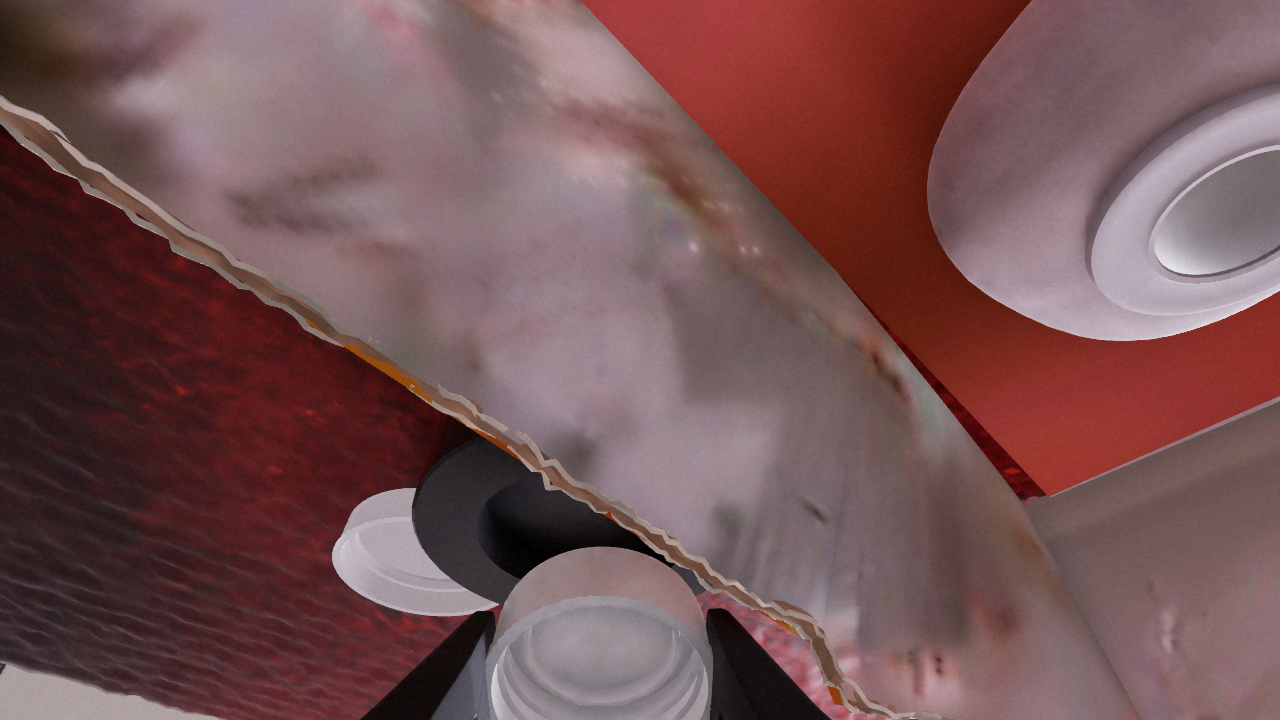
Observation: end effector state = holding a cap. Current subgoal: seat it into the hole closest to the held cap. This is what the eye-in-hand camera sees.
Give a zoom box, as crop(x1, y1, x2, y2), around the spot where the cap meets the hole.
crop(430, 320, 830, 720)
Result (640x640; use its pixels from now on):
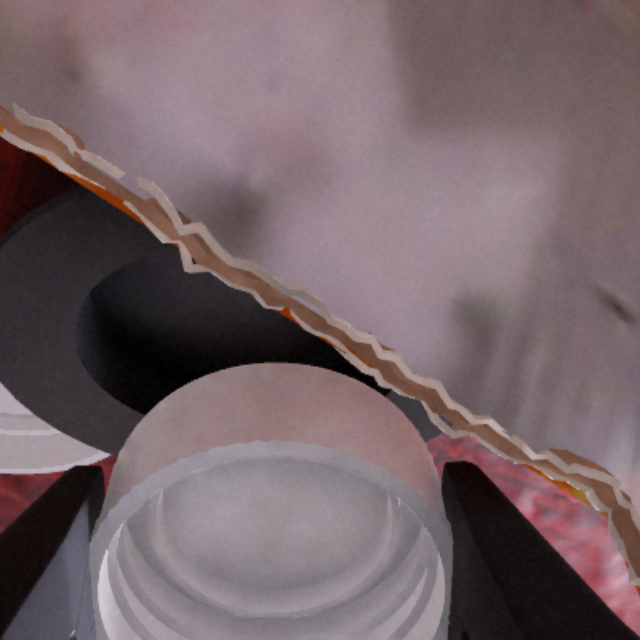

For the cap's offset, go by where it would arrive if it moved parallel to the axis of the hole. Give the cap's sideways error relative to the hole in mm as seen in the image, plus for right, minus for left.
+4.4 mm

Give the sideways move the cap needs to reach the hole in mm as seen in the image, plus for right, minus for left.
-4.4 mm

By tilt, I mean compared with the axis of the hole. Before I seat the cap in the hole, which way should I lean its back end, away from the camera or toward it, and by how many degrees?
Away from the camera, by 21.8 degrees.

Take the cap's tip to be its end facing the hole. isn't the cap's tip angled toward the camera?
no

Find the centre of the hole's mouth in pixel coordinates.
(244, 348)

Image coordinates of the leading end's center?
(275, 491)

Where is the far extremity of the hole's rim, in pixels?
(240, 436)

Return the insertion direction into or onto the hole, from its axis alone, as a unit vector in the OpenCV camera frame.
[0.00, -0.66, 0.75]

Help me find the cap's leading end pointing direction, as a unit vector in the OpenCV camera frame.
[-0.03, -0.34, 0.94]

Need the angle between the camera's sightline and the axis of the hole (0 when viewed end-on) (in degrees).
56.4

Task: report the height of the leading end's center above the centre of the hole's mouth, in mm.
16.8

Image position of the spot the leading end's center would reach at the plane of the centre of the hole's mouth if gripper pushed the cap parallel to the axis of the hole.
(282, 351)
